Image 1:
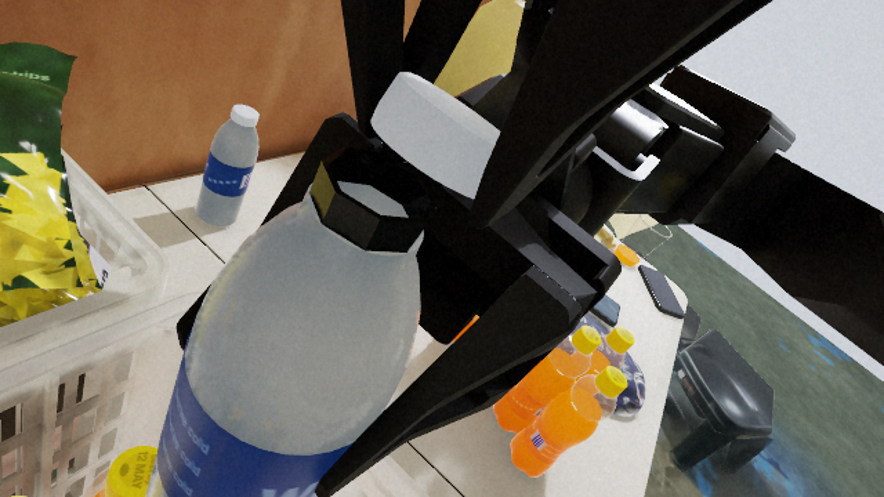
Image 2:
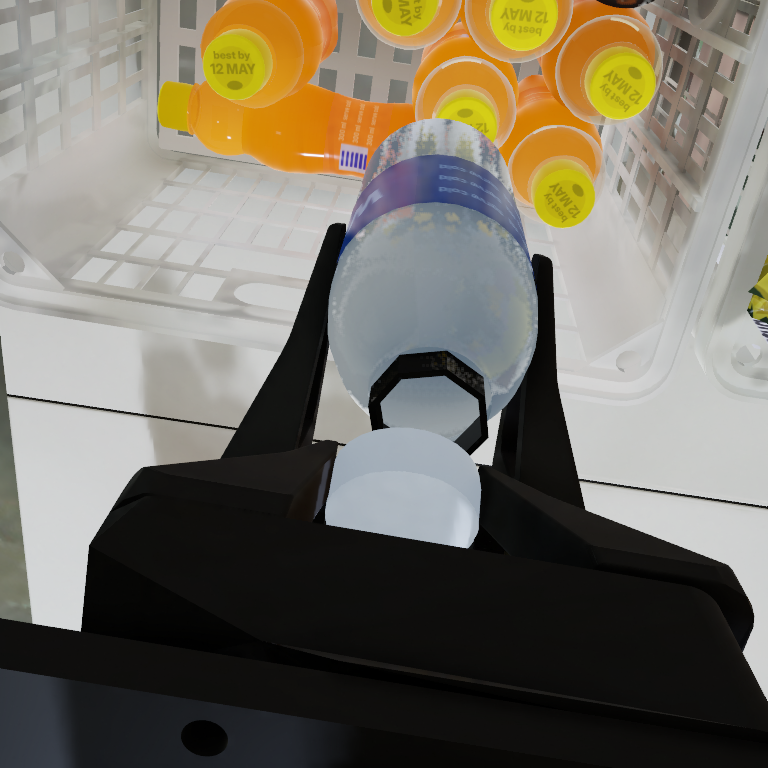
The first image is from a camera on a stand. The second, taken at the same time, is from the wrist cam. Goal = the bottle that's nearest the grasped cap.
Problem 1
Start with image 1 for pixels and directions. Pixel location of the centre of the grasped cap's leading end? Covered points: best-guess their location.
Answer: (431, 158)

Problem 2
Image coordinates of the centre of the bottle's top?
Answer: (382, 183)

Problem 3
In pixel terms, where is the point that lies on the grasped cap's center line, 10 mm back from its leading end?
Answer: (458, 118)

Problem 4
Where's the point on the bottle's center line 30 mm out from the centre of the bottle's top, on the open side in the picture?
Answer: (451, 46)

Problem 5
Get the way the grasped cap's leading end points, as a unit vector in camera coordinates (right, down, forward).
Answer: [-0.55, 0.77, 0.33]

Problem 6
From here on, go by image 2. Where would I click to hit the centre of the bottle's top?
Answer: (428, 422)

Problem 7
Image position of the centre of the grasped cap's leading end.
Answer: (405, 478)

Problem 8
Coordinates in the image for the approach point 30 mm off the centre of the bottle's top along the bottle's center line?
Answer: (422, 514)

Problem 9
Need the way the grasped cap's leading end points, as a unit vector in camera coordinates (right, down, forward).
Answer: [0.09, -0.68, 0.73]

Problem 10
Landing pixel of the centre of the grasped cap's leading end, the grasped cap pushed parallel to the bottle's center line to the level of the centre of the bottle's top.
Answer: (407, 461)

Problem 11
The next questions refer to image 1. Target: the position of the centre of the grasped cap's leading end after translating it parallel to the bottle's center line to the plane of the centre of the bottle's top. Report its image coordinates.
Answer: (419, 181)

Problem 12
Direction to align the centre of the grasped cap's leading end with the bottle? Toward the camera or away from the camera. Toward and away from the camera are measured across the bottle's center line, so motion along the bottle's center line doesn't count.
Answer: toward

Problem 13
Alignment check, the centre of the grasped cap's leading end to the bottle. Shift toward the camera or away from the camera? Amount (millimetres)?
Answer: toward, 8.2 mm

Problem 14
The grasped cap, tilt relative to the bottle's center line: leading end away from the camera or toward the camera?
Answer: toward

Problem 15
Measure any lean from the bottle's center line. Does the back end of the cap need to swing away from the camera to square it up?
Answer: No
